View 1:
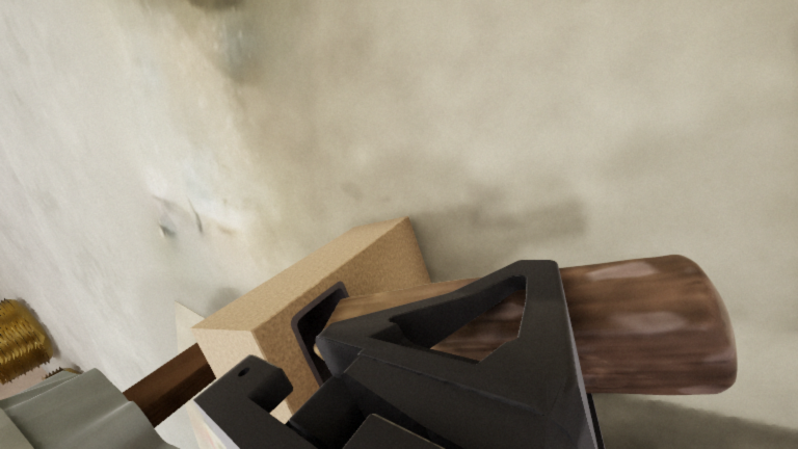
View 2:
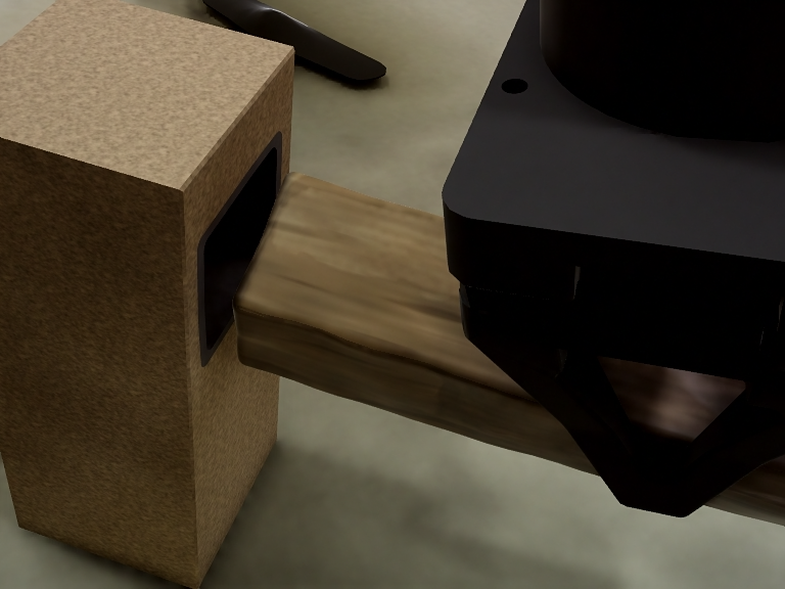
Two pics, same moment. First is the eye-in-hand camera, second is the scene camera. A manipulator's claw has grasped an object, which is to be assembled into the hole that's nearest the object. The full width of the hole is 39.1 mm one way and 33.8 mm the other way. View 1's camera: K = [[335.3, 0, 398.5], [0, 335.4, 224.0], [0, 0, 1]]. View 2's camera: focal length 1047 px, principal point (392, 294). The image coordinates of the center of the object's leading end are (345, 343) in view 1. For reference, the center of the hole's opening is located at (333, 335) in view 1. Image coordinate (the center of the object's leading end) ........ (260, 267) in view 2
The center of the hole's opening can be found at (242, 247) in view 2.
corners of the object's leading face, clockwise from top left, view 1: (338, 297), (374, 339), (353, 393), (309, 349)
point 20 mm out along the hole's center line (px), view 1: (363, 337)
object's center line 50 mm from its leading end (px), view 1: (432, 337)
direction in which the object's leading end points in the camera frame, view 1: [-0.82, 0.23, 0.52]
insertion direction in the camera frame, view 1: [-0.81, 0.15, 0.57]
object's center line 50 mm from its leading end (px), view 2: (477, 334)
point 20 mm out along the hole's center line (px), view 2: (325, 272)
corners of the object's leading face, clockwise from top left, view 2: (287, 164), (287, 238), (234, 366), (227, 303)
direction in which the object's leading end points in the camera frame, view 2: [-0.95, -0.30, 0.06]
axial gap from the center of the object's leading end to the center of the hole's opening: 6.3 mm
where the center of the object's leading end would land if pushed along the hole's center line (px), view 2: (234, 259)
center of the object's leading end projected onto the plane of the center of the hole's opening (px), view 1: (337, 343)
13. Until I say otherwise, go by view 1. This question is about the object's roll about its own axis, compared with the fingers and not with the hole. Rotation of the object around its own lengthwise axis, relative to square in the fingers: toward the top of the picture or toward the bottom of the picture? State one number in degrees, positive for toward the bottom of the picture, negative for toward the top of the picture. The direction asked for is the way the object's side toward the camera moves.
13
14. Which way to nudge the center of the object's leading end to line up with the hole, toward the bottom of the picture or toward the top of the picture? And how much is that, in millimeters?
up, 3.5 mm
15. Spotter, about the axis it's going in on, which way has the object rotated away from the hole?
Counterclockwise
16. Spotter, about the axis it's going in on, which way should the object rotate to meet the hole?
Clockwise
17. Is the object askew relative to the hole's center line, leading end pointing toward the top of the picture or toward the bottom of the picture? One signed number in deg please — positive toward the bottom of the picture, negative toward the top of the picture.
5
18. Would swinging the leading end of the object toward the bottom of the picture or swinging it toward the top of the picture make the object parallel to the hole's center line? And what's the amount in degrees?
up, 5°
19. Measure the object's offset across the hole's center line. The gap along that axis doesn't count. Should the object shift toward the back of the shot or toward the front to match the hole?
Toward the front
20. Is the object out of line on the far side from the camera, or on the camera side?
On the far side from the camera, 2.7 mm.
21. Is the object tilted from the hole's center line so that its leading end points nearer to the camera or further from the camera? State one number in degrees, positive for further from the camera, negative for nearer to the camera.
-1
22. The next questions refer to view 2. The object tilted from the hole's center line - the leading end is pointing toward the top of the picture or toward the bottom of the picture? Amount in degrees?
up, 1°
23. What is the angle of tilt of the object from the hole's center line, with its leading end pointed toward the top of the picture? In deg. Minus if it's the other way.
1
